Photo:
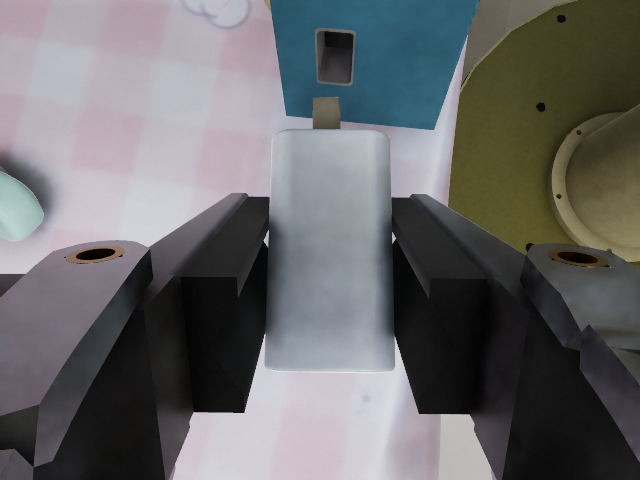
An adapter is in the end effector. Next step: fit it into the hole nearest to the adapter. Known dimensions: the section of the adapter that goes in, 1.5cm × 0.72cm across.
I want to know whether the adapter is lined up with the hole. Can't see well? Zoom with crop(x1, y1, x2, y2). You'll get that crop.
crop(170, 0, 510, 340)
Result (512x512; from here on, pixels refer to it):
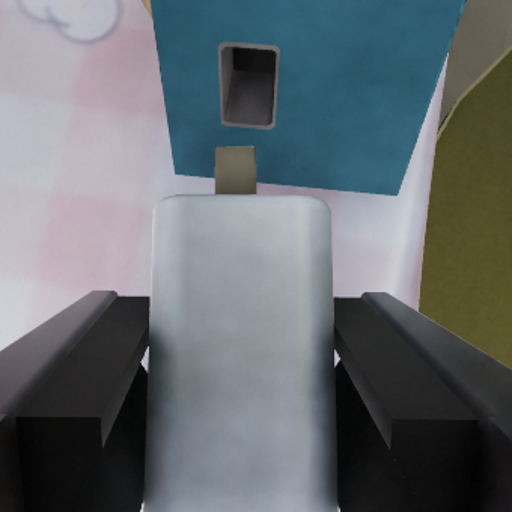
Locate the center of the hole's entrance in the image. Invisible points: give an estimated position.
(248, 88)
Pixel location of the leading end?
(236, 165)
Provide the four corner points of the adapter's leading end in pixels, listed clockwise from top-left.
(214, 144), (256, 143), (256, 183), (219, 184)
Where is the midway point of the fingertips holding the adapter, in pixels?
(238, 360)
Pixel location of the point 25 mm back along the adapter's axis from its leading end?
(235, 302)
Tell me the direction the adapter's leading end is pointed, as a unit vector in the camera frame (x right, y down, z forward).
[0.01, -0.98, 0.18]
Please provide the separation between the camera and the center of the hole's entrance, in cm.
12.4 cm
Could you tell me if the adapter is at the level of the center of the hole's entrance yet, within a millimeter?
no
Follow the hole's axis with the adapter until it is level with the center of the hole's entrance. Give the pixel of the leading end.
(245, 112)
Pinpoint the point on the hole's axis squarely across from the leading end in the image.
(239, 143)
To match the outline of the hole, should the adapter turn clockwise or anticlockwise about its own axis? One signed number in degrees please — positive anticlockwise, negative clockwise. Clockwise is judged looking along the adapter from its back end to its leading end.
-0.9
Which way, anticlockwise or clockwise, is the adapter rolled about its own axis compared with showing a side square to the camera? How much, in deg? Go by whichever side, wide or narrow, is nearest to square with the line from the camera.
2.5 degrees anticlockwise
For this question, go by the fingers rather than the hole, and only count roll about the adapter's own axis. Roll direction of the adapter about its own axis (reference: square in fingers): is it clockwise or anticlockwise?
anticlockwise
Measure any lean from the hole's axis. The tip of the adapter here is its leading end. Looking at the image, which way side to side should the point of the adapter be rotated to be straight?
Right
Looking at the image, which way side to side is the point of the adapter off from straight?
Left
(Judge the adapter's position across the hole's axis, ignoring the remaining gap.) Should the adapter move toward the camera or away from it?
toward
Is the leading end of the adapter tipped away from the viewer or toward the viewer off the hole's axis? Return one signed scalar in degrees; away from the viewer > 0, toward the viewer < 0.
-12.0
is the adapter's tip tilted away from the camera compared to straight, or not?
no
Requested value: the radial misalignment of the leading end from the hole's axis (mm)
5.5
